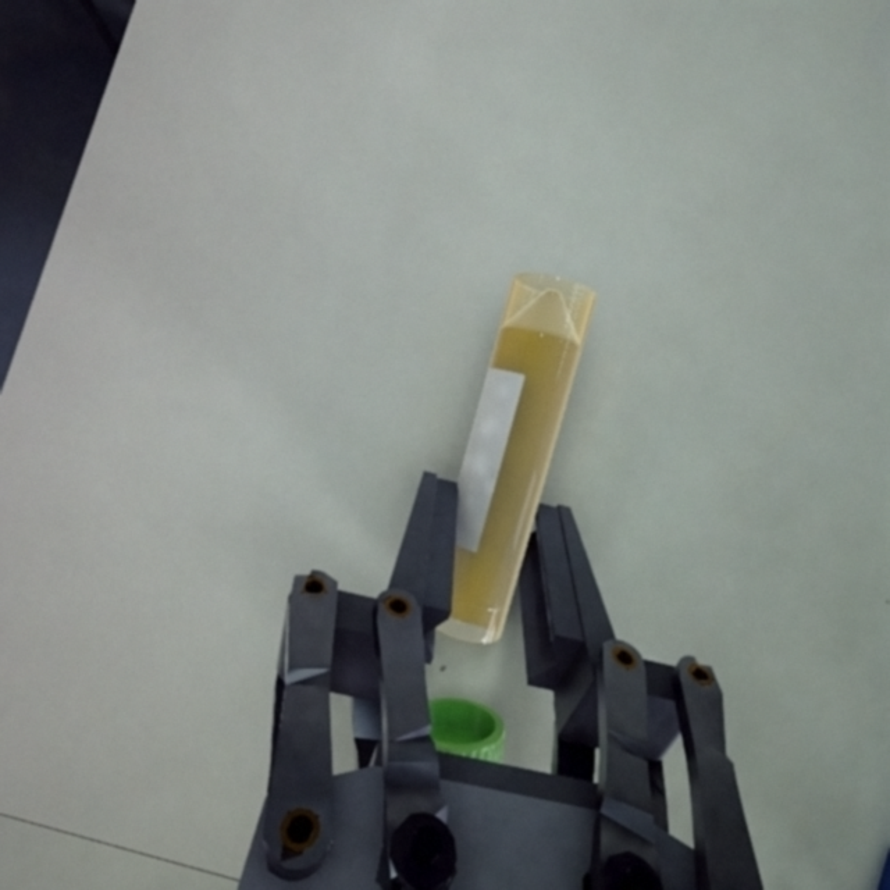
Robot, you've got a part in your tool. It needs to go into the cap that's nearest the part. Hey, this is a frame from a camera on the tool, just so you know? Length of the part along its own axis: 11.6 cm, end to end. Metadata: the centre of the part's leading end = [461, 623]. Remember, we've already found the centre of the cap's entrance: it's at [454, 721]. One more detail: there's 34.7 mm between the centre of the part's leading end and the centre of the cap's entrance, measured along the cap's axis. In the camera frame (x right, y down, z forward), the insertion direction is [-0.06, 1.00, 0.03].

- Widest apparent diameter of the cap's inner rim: 81 px
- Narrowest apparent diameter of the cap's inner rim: 42 px
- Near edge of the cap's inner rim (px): [453, 744]
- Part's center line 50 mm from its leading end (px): [500, 482]
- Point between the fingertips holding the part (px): [488, 518]
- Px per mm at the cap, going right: 2.9
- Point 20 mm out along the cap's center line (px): [458, 664]
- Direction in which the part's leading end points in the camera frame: [-0.25, 0.96, 0.10]
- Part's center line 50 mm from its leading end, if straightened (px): [470, 476]
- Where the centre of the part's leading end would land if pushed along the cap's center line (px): [455, 724]

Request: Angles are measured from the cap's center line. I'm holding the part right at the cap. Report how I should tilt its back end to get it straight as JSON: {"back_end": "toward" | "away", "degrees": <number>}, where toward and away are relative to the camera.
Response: {"back_end": "away", "degrees": 3}

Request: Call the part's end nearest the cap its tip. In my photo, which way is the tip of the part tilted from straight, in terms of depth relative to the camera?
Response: Away from the camera

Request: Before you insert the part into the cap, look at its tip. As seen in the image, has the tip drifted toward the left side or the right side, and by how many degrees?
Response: The left side, 11 degrees
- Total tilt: 12°
